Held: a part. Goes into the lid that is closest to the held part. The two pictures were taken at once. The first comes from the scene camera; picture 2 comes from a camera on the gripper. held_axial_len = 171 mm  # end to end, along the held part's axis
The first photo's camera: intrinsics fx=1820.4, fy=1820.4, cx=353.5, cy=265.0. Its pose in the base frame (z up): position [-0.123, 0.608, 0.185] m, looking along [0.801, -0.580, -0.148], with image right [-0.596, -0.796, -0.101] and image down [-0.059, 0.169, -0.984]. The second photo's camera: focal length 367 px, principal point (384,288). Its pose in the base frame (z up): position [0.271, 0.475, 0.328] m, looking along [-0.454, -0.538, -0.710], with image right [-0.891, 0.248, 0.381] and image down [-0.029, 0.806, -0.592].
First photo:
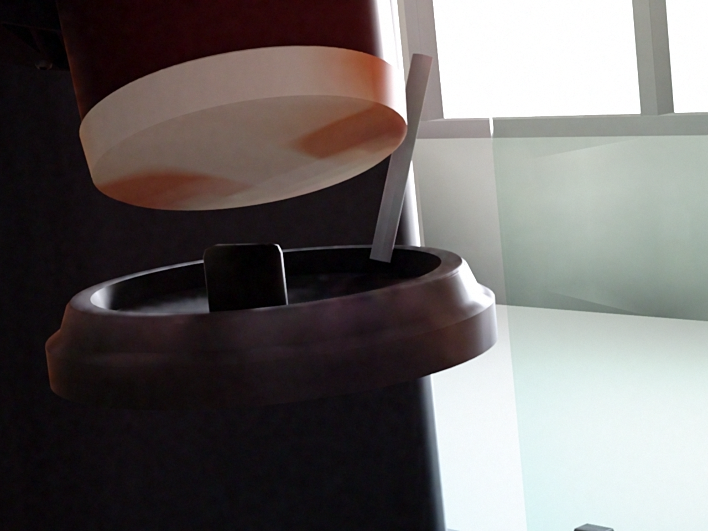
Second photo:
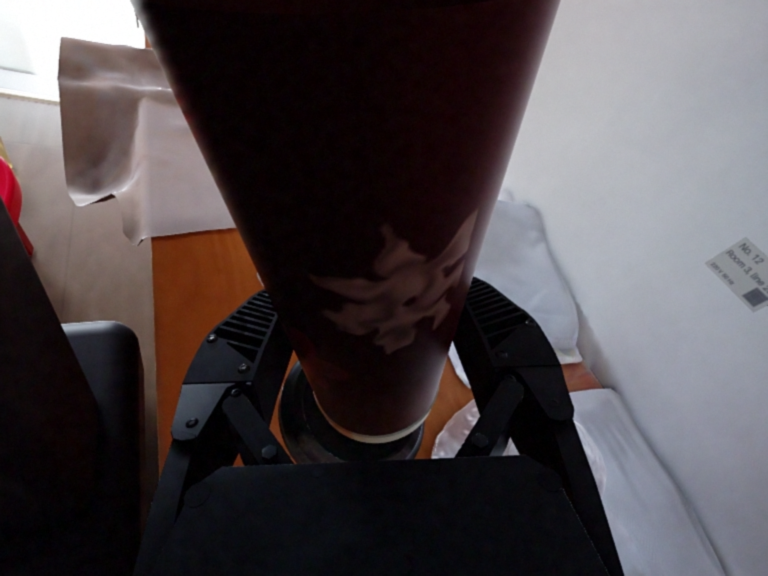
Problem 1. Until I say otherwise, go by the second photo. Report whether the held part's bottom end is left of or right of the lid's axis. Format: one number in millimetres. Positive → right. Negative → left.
-0.2
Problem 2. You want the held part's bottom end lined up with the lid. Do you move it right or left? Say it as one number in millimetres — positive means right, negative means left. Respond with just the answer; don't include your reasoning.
0.2
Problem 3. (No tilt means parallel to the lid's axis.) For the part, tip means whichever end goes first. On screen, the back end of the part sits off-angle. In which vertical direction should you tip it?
Down
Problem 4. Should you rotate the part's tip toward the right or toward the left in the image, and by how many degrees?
Toward the left, 23.3°
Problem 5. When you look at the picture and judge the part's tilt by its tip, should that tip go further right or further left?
The tip should go further left.
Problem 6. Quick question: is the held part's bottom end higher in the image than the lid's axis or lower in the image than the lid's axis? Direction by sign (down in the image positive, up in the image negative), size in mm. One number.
0.4
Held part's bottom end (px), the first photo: (251,159)
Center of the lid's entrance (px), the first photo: (266,277)
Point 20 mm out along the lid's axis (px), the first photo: (255,180)
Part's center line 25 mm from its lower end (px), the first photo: (231,45)
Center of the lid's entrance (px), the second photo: (361,400)
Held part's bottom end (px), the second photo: (376,384)
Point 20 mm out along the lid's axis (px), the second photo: (374,386)
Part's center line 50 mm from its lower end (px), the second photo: (373,328)
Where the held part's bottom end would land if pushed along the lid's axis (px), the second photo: (361,400)
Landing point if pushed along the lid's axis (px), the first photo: (264,278)
